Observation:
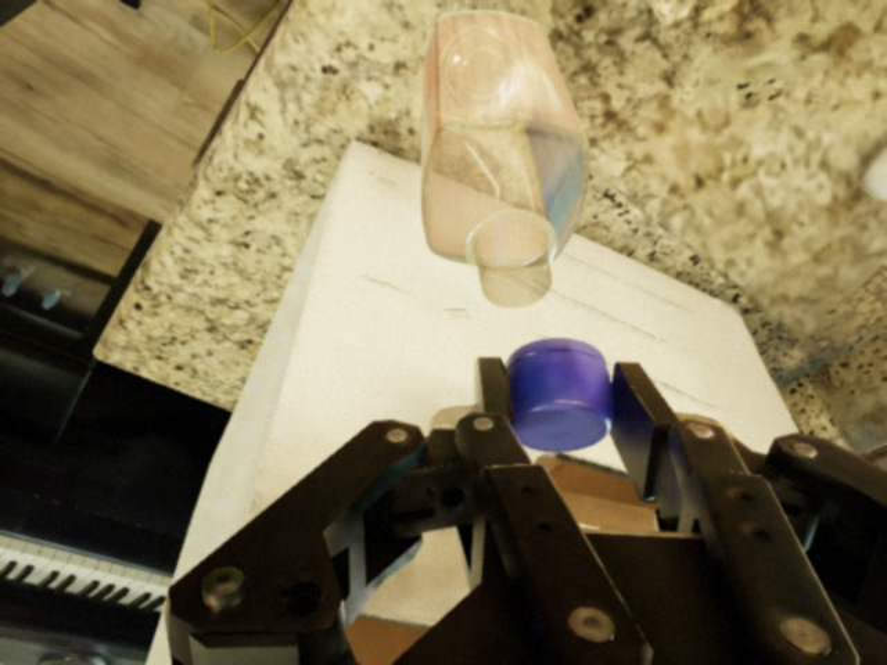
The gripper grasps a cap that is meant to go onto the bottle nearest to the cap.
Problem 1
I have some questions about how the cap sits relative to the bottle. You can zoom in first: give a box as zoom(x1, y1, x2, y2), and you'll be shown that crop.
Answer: zoom(360, 120, 670, 430)
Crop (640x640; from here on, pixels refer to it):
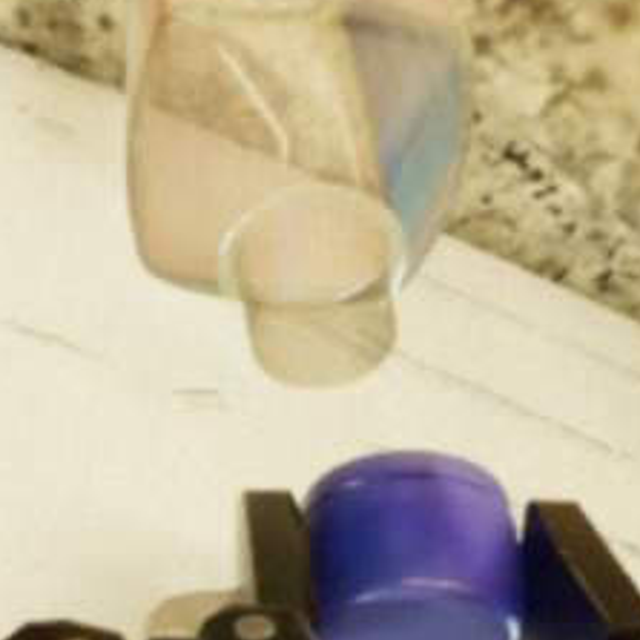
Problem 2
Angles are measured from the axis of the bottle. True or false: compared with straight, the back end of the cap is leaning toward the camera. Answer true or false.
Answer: false
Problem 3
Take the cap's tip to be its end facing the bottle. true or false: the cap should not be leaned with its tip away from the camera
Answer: false
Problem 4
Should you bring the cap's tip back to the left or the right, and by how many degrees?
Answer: The left, 5°
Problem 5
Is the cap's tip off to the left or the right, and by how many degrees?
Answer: The right, 5°
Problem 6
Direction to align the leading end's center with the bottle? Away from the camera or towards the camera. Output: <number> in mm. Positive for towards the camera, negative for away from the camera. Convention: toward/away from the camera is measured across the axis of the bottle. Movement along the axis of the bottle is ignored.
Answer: 8
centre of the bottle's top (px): x=323, y=337
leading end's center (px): x=401, y=509
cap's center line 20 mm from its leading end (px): x=412, y=633
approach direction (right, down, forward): [-0.02, -0.71, 0.70]
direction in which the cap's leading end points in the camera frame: [0.04, -0.80, 0.60]
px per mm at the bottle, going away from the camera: 4.8
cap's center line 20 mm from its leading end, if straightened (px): x=424, y=623
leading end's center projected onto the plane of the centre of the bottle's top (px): x=372, y=365
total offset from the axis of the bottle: 10 mm
